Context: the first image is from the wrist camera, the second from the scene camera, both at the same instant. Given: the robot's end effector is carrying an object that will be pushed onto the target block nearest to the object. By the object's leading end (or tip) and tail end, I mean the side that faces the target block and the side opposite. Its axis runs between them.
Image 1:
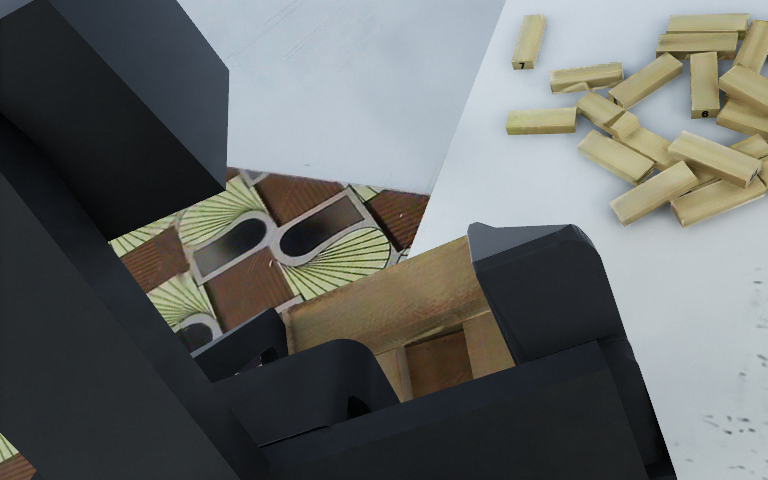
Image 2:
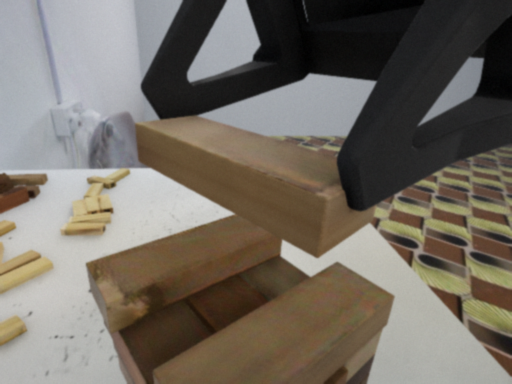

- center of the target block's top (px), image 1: [441, 364]
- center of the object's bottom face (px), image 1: [396, 315]
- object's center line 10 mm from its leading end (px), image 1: [384, 303]
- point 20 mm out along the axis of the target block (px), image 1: [425, 347]
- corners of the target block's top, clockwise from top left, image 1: [404, 347], [469, 328], [482, 383], [413, 401]
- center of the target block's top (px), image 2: [237, 308]
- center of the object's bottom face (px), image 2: [236, 186]
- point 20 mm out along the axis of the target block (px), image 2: [238, 259]
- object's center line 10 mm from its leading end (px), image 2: [237, 151]
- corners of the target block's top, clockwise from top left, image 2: [187, 299], [239, 274], [289, 316], [234, 353]
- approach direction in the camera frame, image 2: [-0.05, 0.91, 0.41]
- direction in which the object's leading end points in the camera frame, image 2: [-0.05, 0.91, 0.41]
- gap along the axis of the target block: 46 mm
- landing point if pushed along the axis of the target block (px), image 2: [233, 313]
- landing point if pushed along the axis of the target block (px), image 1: [437, 359]
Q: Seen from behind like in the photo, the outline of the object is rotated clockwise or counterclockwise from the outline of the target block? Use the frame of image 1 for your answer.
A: counterclockwise
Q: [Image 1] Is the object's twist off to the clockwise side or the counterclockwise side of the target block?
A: counterclockwise
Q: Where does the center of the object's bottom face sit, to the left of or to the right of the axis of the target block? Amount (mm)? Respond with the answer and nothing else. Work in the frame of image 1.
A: 2 mm left
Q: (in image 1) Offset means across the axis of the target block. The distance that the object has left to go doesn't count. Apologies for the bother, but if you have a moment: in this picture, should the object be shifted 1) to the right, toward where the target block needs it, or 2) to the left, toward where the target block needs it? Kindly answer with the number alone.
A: 1
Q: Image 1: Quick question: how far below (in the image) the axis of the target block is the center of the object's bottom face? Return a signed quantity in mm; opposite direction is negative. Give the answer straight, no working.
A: -2
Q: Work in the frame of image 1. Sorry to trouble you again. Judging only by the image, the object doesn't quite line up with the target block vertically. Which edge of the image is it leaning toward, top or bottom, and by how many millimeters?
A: Top, 2 mm
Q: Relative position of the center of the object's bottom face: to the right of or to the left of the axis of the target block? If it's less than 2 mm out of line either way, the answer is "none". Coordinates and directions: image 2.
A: none
